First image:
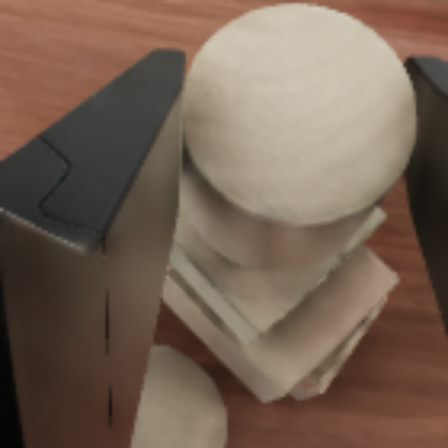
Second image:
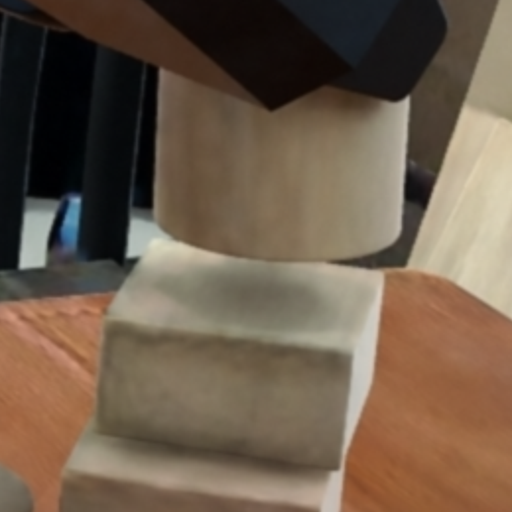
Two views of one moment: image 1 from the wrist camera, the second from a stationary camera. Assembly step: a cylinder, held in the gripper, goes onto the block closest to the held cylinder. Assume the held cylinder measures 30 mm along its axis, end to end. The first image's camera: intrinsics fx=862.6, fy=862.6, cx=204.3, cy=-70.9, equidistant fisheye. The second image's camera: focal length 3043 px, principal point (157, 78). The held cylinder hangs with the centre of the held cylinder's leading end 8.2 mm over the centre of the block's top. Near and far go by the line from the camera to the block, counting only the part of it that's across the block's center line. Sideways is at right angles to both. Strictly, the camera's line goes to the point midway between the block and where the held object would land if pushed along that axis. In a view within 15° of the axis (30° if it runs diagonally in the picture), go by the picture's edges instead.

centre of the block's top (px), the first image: (263, 209)
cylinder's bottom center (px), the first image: (276, 180)
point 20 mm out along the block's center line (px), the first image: (282, 170)
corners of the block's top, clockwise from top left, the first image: (132, 199), (266, 92), (390, 215), (259, 337)
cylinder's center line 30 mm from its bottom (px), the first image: (302, 107)
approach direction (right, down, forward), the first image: [-0.07, 0.57, 0.82]
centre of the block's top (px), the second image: (248, 291)
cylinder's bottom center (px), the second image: (276, 225)
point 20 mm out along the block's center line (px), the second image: (264, 128)
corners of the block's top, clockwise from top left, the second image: (151, 235), (386, 270), (354, 352), (100, 313)
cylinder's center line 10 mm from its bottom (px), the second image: (281, 143)
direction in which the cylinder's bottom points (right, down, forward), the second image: [-0.05, 0.97, 0.25]
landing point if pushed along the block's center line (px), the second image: (269, 291)
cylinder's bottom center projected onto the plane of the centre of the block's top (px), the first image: (269, 195)

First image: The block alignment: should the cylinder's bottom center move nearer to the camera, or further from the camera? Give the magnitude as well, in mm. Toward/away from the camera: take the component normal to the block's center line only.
nearer, 3 mm

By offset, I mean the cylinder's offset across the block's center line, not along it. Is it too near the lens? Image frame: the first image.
No

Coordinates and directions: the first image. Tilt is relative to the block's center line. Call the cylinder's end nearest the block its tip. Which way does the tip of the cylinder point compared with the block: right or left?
Right

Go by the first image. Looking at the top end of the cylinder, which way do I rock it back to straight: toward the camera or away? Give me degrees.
Away from the camera, 2°

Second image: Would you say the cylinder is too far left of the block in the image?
No

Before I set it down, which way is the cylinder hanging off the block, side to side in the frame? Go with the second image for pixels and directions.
Right
